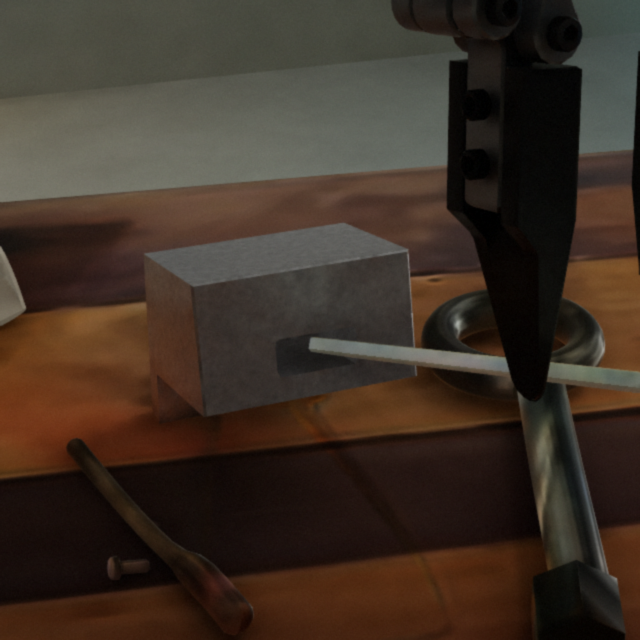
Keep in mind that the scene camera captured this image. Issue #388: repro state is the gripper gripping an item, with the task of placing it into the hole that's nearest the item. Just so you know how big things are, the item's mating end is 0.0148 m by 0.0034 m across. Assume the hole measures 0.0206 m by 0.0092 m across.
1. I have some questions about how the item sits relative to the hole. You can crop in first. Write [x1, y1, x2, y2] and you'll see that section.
[220, 280, 440, 500]
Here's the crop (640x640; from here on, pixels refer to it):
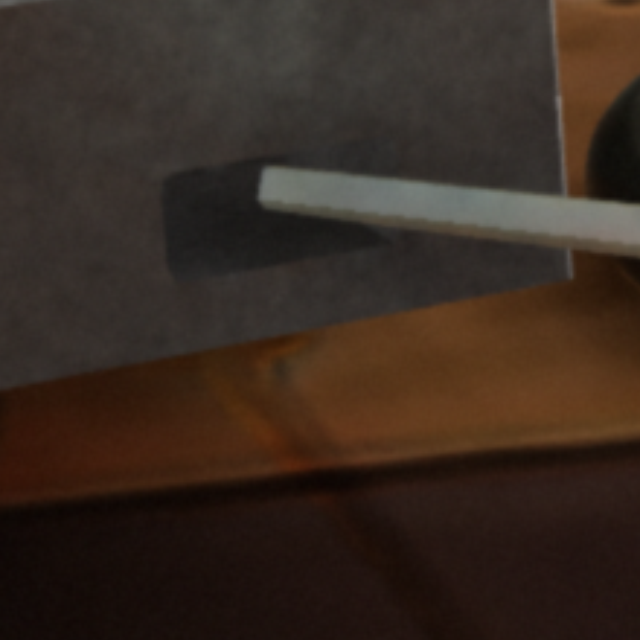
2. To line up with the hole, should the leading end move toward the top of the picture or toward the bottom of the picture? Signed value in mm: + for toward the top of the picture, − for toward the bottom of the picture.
-2.4
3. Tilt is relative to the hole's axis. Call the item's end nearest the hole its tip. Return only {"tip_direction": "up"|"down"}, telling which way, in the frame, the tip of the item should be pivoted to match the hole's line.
{"tip_direction": "up"}
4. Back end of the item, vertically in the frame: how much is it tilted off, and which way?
8°, up
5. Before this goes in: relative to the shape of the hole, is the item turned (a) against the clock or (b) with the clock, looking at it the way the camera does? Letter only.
b
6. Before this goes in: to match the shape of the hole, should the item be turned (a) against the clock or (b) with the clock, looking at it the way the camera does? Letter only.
a
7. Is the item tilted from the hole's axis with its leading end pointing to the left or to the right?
Left
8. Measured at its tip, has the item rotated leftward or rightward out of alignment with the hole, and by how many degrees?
Leftward, 11°
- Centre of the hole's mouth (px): (282, 208)
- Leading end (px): (299, 192)
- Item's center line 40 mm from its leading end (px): (591, 226)
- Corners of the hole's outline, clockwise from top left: (159, 175), (395, 133), (403, 241), (169, 285)
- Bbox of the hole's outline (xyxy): [159, 133, 403, 285]
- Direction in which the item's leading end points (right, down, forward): [-0.53, -0.05, 0.84]
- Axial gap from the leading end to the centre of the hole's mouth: 4.3 mm
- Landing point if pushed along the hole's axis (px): (280, 180)
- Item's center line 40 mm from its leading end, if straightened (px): (498, 316)
